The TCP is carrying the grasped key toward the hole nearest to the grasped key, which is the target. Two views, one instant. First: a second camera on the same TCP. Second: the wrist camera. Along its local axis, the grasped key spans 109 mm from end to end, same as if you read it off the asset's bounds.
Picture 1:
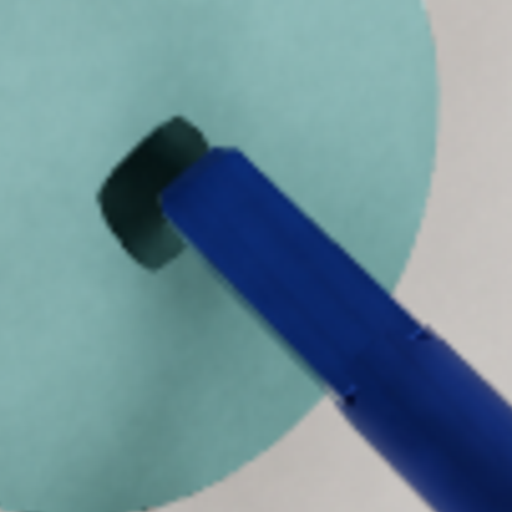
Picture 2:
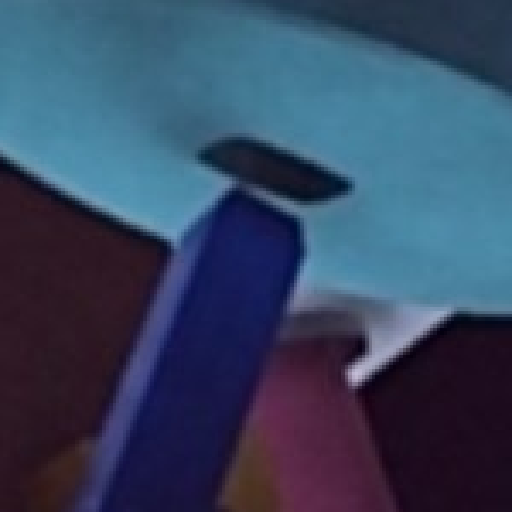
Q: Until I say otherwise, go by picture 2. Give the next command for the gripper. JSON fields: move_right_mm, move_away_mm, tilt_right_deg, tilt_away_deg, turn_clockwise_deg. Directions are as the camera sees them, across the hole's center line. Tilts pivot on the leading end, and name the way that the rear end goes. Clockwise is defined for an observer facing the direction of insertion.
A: {"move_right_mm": 0.5, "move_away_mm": -1.8, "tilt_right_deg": 3, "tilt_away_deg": 11, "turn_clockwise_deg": 0}
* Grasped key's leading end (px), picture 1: [201, 190]
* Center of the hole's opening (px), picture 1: [165, 194]
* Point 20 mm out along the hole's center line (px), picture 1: [310, 274]
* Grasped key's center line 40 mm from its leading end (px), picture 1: [483, 470]
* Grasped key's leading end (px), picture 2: [254, 212]
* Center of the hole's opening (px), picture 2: [273, 171]
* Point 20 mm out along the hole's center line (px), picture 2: [200, 415]
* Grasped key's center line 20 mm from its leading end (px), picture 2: [169, 438]
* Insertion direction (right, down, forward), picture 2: [0.32, -0.88, 0.34]
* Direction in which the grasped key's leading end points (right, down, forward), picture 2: [0.37, -0.78, 0.51]
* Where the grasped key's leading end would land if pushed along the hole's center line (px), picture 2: [265, 176]
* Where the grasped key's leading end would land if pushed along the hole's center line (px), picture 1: [180, 178]
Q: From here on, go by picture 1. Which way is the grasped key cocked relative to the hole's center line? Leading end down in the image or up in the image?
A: Up
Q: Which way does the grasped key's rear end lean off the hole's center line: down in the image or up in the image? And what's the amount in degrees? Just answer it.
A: Down, 11°
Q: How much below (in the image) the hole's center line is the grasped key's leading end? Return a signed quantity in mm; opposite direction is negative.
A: -1.7
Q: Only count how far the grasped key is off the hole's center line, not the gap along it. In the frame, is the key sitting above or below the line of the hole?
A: Above
